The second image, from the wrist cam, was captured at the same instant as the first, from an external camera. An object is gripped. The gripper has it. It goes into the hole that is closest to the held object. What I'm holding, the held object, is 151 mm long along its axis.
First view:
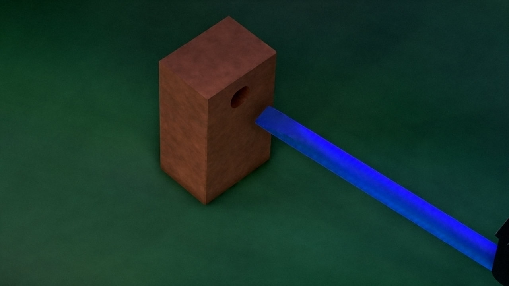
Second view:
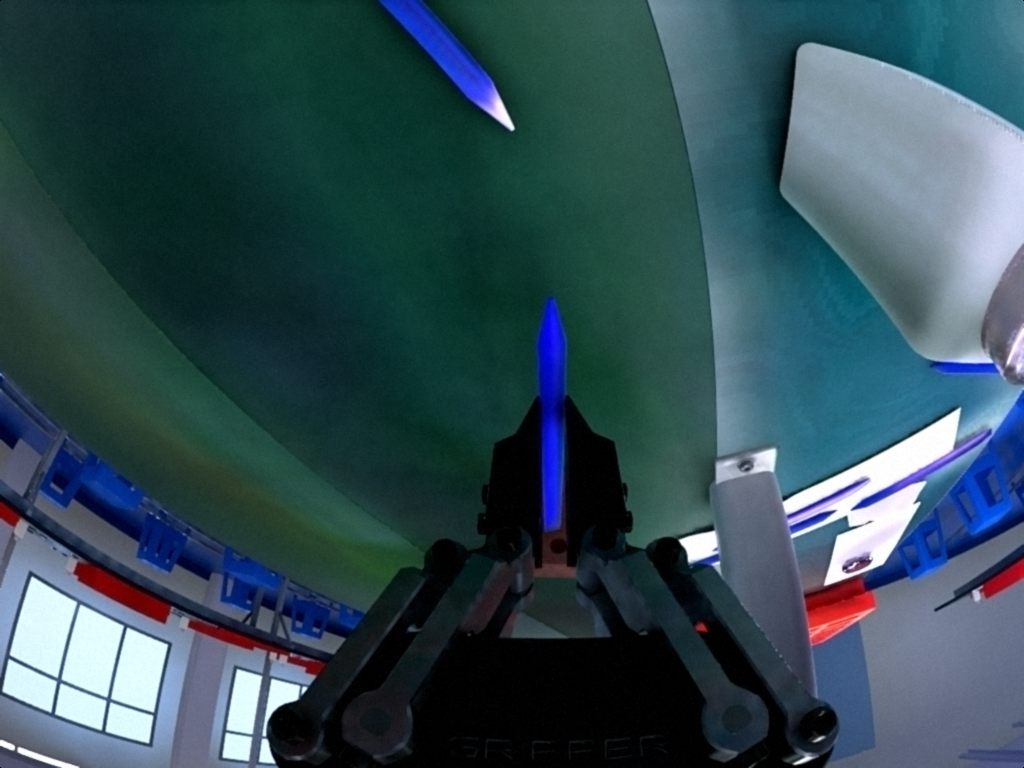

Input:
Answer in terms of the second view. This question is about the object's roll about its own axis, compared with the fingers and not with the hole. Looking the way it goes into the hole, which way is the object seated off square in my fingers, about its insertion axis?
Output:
Counterclockwise
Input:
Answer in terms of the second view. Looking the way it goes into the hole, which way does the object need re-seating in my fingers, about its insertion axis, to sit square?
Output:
Clockwise
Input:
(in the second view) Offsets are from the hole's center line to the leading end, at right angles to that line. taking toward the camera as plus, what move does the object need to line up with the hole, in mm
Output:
+4.8 mm
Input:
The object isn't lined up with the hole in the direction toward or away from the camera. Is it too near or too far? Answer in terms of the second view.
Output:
Too far
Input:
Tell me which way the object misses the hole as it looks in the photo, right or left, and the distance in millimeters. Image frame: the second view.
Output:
Left, 5.9 millimeters
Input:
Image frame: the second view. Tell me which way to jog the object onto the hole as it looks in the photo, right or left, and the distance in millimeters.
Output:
Right, 5.9 millimeters
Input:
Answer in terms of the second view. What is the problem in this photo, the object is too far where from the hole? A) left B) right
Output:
A
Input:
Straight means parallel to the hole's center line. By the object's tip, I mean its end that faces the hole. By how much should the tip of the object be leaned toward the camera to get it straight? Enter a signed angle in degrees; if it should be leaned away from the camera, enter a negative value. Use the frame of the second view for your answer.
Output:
2.4°
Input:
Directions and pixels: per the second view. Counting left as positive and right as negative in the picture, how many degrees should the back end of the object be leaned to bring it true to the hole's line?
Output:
-6.0°
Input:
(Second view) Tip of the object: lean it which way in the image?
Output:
Left
